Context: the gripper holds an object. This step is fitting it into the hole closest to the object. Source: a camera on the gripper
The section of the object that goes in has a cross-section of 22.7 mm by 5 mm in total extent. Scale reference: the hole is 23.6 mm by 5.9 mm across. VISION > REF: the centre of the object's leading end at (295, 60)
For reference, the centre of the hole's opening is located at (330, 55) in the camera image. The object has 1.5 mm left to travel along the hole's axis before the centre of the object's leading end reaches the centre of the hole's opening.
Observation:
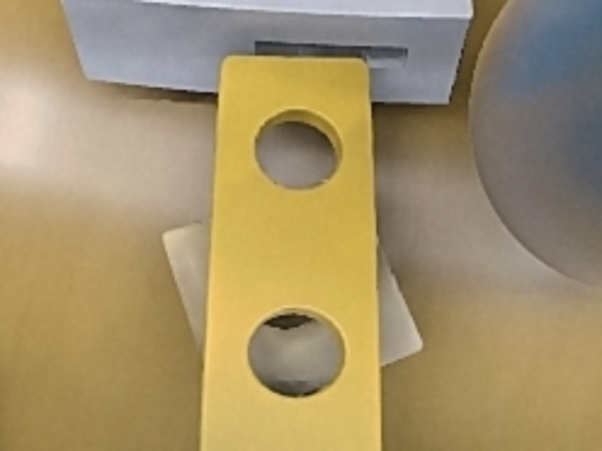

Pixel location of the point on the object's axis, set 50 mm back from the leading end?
(289, 385)
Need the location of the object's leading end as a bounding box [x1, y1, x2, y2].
[223, 48, 368, 70]
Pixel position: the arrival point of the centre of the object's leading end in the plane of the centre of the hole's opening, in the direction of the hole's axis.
(296, 52)
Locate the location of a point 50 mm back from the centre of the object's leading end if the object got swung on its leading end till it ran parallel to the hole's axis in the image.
(264, 376)
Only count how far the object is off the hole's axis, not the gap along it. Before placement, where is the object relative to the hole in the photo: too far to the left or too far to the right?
It's too far to the left.
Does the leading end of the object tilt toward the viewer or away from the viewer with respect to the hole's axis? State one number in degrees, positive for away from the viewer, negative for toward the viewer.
-9
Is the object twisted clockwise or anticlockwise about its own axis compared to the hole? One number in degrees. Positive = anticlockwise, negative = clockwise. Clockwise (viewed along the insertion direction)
-7
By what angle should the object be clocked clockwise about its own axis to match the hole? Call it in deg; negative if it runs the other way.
-7
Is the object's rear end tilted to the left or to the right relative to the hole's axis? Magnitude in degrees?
right, 4 degrees
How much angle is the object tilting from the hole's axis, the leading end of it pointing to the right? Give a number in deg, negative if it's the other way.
-4
